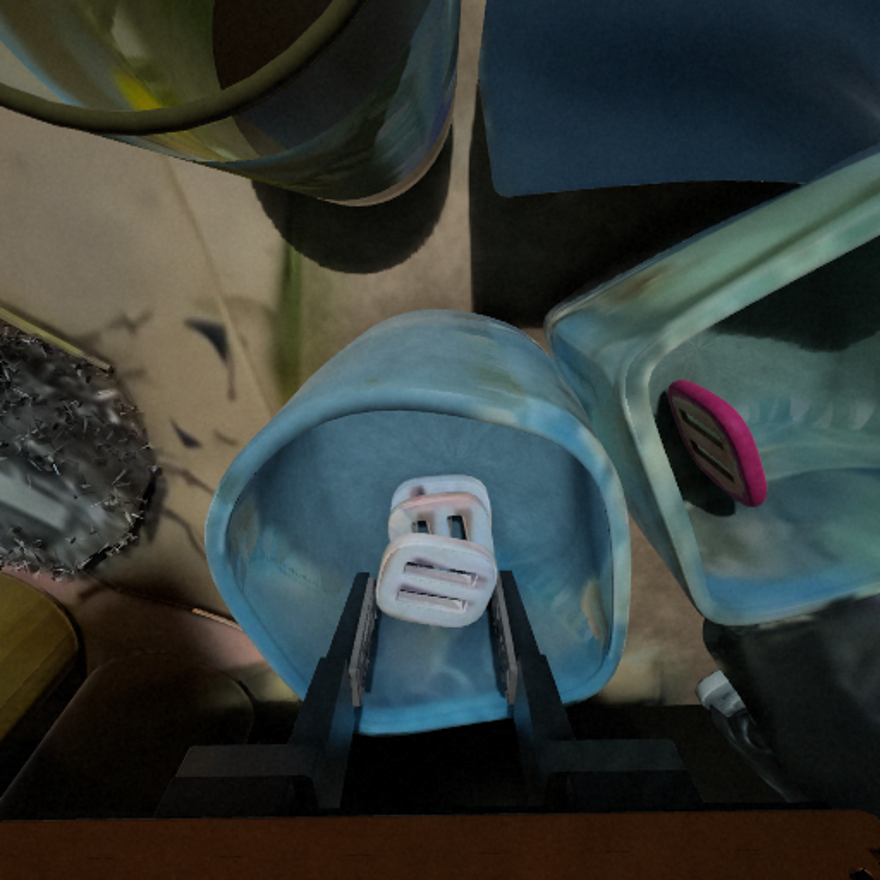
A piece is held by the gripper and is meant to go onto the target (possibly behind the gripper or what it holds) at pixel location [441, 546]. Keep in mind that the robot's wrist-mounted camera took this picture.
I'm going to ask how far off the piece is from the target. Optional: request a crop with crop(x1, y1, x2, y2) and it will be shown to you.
crop(350, 420, 540, 610)
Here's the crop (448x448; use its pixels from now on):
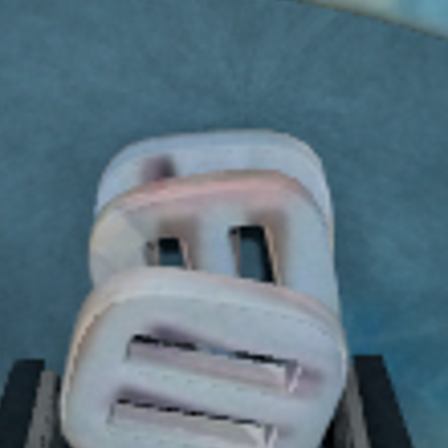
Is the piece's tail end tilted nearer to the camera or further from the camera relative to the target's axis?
further
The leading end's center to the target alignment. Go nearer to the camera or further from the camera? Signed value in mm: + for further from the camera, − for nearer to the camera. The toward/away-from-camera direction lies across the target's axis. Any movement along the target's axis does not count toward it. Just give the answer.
-2.8
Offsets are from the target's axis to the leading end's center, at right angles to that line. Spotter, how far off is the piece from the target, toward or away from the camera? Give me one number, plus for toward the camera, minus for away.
-2.8 mm
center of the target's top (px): (214, 298)
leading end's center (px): (201, 367)
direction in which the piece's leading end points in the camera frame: [0.00, -0.49, 0.87]
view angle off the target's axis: 38°
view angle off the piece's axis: 47°
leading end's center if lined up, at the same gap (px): (214, 352)
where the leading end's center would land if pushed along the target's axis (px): (202, 312)
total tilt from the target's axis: 5°
